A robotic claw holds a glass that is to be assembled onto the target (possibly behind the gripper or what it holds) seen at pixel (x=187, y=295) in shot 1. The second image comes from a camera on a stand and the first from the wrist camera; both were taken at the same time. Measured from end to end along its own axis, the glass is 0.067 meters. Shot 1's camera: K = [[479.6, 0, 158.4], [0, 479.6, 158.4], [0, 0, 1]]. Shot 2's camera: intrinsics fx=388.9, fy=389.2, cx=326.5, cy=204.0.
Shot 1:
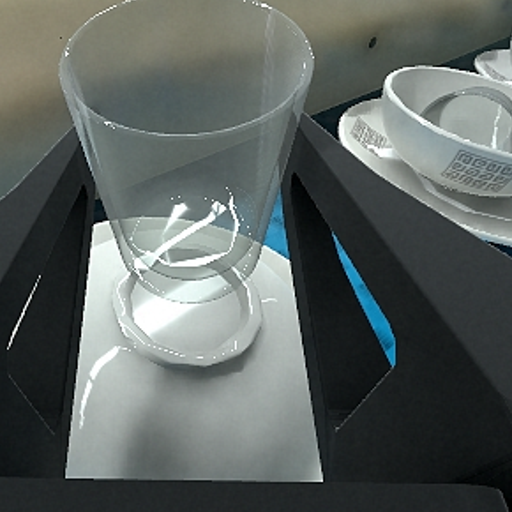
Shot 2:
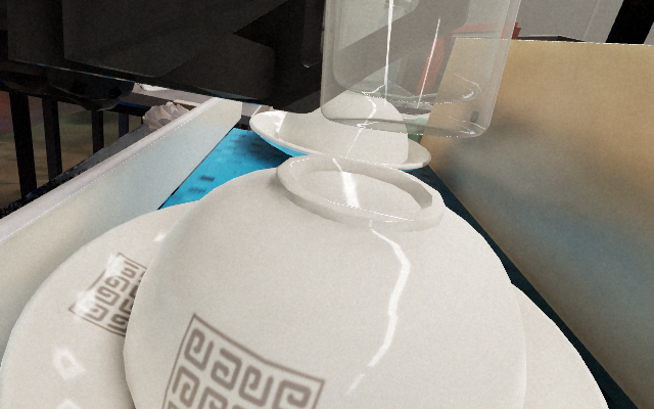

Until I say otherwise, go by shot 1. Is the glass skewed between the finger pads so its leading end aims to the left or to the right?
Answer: right
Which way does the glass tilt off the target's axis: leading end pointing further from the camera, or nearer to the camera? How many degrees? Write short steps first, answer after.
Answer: If it were straight, the glass would be seen about 45° from end-on
It's seen about 33° from end-on
Its top leans 45 - 33 = 12° nearer to the camera, so its leading end points further from the camera
Answer: further, 12°
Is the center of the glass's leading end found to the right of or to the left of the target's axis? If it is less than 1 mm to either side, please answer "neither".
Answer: left
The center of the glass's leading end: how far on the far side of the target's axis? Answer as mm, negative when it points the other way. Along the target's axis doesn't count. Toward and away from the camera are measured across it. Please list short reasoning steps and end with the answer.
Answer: Shot 1: leading end at (189, 242), target at (187, 295)
Shot 2: leading end at (399, 129), target at (361, 180)
Let g be the gap along the axis, d the offset away from shot 1's camera, and s the offset to the right in shot 1
s ≈ -2.5 mm
In shot 1 it looks 14.7 mm out along the axis: 0.63 g + 0.77 d + 0.01 s = 14.7
In shot 2 it looks 14.5 mm out along the axis: 0.95 g - 0.19 d - 0.24 s = 14.5
Solving: g = 15.9 mm, d = 6.1 mm
Answer: 6.1
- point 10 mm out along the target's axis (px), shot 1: (192, 273)
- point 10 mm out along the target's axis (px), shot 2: (370, 144)
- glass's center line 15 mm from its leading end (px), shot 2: (409, 66)
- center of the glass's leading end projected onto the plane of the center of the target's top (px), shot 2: (383, 188)
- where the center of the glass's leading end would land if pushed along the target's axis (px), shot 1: (182, 278)
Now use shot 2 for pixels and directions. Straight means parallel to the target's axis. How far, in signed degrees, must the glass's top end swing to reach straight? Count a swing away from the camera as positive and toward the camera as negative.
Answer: -13°
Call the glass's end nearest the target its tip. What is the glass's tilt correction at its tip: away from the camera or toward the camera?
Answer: The tip needs 13° away from the camera.
